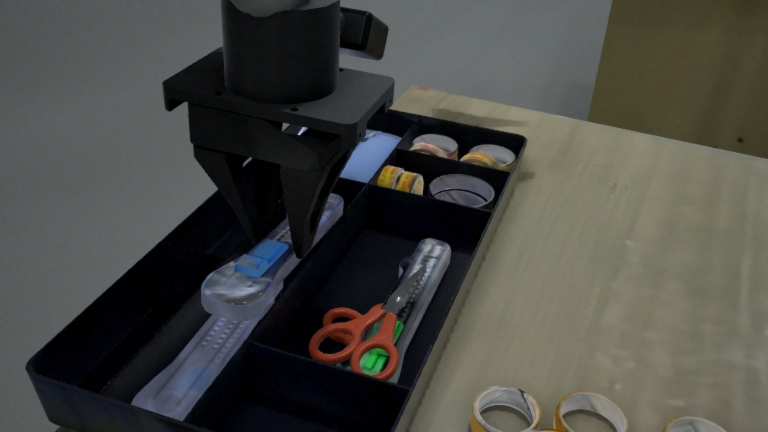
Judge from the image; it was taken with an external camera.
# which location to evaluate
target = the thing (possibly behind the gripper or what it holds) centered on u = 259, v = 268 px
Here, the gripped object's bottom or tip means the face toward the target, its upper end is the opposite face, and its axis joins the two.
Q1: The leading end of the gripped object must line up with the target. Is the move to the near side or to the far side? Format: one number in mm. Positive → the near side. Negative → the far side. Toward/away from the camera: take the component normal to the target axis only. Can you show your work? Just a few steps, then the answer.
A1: Bottom at (278, 252), target at (259, 268)
Gap along the axis ≈ 9.0 mm
Pushed straight in, it lands at (278, 265)
Its miss has a component of 2.6 px to the far side
Scale that way ≈ 1.02 px/mm
Offset = 2.6 / 1.02 = 2.5 mm
So: 2.5
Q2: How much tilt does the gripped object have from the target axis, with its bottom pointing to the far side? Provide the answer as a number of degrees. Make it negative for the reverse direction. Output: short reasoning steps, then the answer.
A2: If it were straight, the gripped object would be seen about 55° from end-on
It's seen about 60° from end-on
Its upper end leans 60 - 55 = 5° to the far side, so its bottom points to the near side
So: -5
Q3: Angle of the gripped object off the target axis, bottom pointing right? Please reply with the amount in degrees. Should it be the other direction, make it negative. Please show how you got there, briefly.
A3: Bottom at (278, 252)
10 mm back along its center line: (279, 237)
If it were straight, that would be at (278, 238)
The difference has a component of 1.1 px right
At about 1.77 px/mm, that's 1.1 / 1.77 = 0.6 mm
Its upper end leans asin(0.6 / 10) = 3° that way, so its bottom points left
So: -3
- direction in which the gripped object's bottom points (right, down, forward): [-0.10, 0.89, 0.45]
